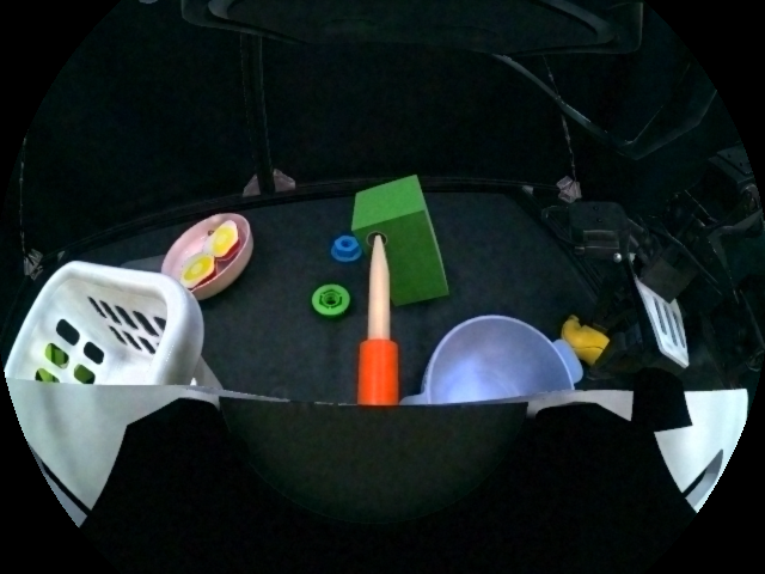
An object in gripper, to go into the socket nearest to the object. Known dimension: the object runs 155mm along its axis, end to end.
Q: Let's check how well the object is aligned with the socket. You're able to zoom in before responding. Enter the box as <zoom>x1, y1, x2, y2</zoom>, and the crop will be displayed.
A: <zoom>310, 190, 430, 310</zoom>
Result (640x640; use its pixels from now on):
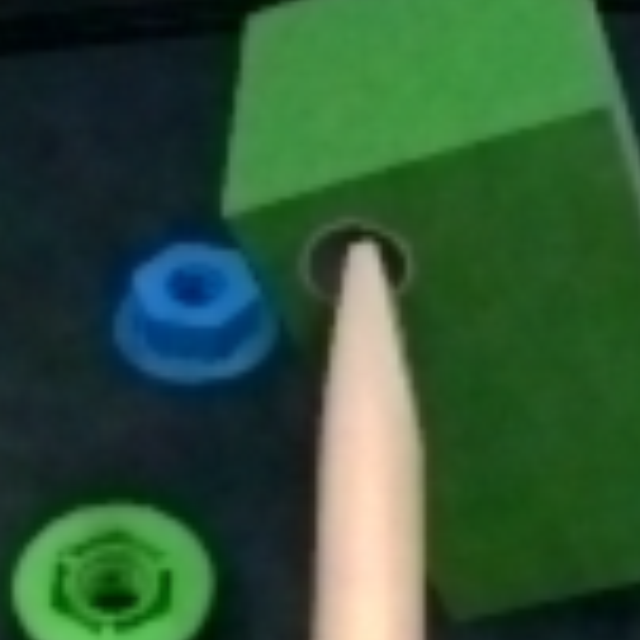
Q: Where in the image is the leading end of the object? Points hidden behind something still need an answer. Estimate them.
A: (374, 273)
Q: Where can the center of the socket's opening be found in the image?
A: (356, 266)
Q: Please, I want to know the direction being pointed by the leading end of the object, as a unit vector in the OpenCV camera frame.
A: [0.01, -0.83, 0.55]
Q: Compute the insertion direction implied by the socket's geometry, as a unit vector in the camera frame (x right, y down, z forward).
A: [-0.01, -0.78, 0.63]
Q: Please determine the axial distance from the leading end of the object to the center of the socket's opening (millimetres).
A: 7
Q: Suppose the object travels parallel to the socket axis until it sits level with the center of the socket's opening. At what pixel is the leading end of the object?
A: (374, 240)
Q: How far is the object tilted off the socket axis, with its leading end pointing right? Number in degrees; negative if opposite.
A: 1
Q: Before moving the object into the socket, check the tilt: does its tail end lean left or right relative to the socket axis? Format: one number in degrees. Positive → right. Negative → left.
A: -1
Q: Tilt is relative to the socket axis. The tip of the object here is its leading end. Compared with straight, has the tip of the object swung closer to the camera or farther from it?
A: closer
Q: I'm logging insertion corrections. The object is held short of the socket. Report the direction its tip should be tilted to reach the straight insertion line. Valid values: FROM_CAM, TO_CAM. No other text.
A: FROM_CAM
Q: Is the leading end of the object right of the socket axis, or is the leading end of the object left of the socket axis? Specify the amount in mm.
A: 2 mm right
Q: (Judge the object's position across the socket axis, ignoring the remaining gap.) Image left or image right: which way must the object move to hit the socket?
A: Image left
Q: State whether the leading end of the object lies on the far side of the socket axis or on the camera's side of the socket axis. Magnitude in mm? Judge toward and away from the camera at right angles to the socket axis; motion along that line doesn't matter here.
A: 5 mm to the camera's side
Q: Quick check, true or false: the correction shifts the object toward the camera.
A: False
